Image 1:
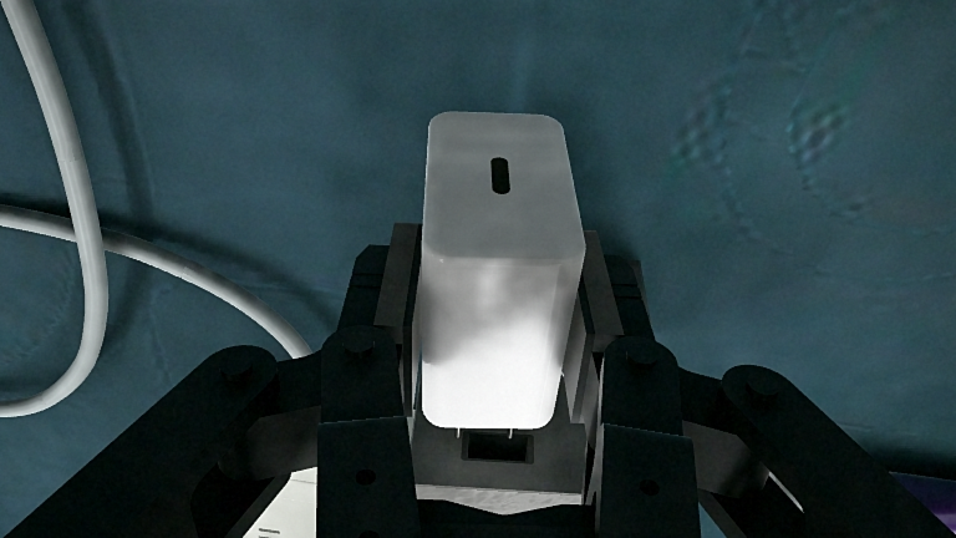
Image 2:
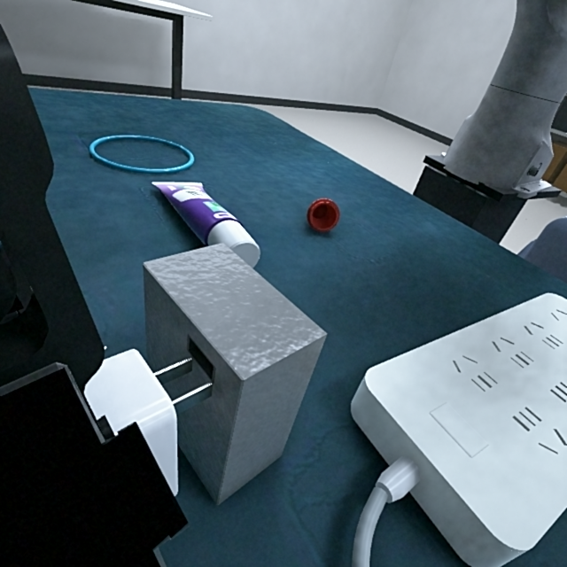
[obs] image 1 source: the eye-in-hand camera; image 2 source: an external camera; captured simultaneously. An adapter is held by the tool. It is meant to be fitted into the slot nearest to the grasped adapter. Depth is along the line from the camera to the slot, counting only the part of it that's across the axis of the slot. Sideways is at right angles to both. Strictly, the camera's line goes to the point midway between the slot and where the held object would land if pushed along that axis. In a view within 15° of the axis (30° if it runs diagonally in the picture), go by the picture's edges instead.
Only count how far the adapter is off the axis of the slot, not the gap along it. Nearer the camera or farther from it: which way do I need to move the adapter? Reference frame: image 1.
Nearer the camera.

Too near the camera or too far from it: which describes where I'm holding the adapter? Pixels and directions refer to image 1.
Too far from it.

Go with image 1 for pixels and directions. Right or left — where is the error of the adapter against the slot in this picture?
Left

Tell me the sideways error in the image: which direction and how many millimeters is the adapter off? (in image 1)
Left, 4 mm

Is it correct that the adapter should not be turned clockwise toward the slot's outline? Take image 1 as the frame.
No

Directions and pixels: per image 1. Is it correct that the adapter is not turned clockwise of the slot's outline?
Yes

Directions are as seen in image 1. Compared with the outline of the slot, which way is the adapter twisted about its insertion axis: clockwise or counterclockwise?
It's twisted counterclockwise.
